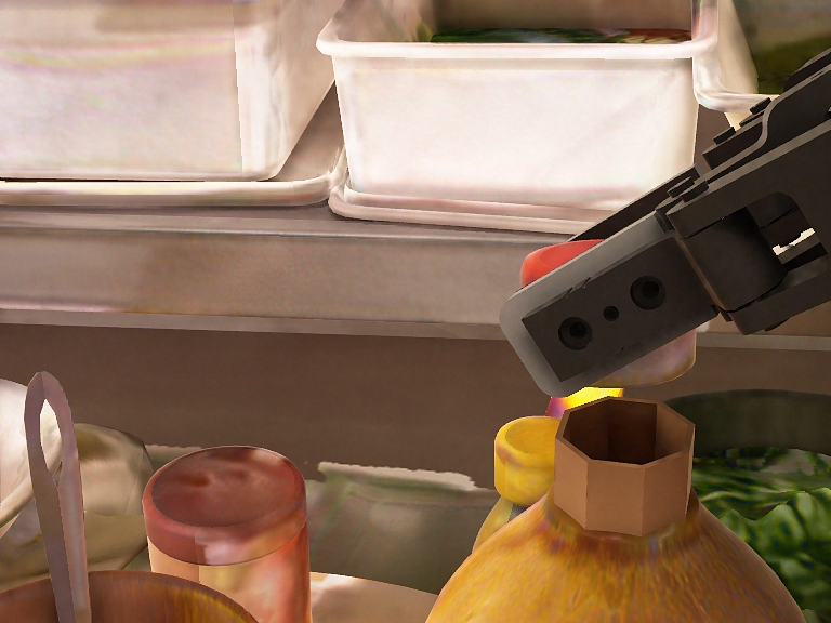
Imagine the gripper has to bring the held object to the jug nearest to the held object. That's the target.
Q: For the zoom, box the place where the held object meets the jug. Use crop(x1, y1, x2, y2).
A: crop(440, 210, 730, 500)
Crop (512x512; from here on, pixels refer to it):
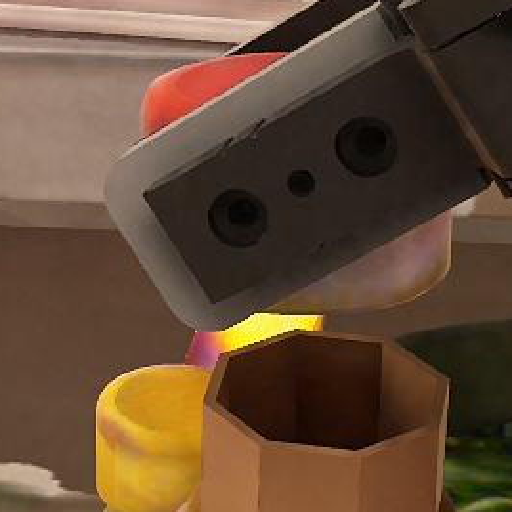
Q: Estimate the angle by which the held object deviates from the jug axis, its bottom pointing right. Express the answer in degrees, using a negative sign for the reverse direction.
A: 1
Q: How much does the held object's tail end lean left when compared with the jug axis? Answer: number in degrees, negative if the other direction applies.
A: 1
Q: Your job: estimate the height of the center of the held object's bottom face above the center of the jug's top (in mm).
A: 18.3 mm
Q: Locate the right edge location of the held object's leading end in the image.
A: [449, 271]
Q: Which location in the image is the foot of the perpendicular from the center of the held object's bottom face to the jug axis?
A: [332, 255]
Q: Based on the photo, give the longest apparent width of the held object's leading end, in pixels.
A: 308 px
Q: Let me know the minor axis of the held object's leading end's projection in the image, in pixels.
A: 98 px
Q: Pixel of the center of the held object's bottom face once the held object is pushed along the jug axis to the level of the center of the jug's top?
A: [289, 400]
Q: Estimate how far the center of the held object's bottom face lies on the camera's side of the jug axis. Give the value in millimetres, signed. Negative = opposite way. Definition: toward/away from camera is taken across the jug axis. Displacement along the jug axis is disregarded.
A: 3.0
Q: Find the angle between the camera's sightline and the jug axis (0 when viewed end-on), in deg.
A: 59 degrees
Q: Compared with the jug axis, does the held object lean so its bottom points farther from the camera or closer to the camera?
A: Closer
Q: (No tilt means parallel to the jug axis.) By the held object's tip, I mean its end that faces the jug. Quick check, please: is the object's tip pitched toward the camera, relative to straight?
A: Yes
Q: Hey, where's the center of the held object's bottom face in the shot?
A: [293, 266]
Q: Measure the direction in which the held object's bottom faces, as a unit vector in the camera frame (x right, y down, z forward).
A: [0.02, 0.96, 0.29]
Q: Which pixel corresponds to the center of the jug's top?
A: [327, 389]
